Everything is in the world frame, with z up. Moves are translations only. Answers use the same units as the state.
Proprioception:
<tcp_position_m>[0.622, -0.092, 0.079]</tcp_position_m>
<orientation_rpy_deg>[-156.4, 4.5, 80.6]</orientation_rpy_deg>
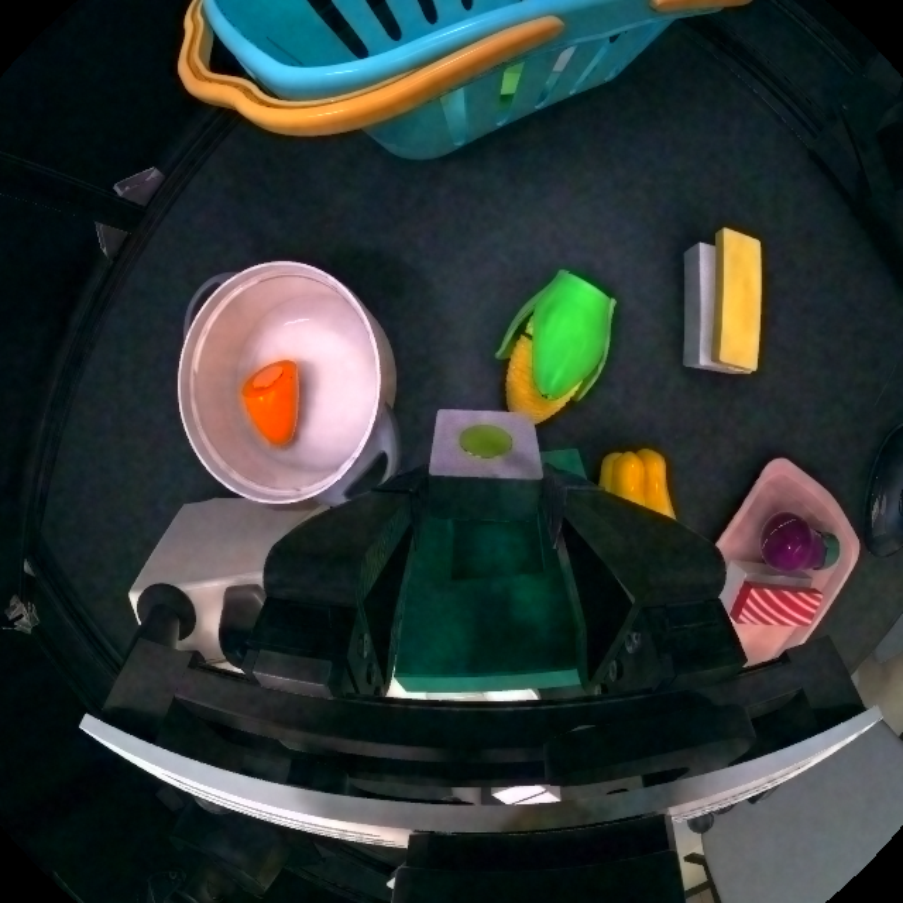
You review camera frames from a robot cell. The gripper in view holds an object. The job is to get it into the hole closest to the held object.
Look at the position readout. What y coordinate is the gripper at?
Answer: -0.092
